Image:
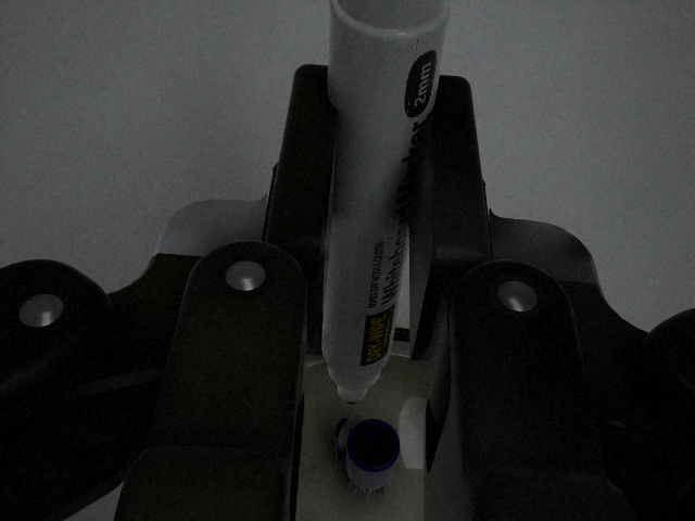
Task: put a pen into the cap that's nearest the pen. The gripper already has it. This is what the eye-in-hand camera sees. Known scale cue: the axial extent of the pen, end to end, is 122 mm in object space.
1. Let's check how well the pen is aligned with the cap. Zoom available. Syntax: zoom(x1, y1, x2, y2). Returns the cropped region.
zoom(280, 340, 430, 490)
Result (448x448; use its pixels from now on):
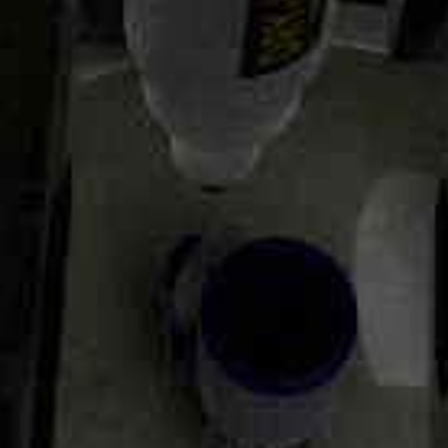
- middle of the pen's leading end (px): [212, 184]

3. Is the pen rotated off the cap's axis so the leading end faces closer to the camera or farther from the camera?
closer
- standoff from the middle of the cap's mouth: 33 mm

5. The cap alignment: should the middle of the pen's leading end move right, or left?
right
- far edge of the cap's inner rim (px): [286, 248]
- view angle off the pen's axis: 24 deg
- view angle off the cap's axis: 17 deg
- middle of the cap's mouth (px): [278, 314]
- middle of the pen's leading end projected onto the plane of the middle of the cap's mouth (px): [203, 303]
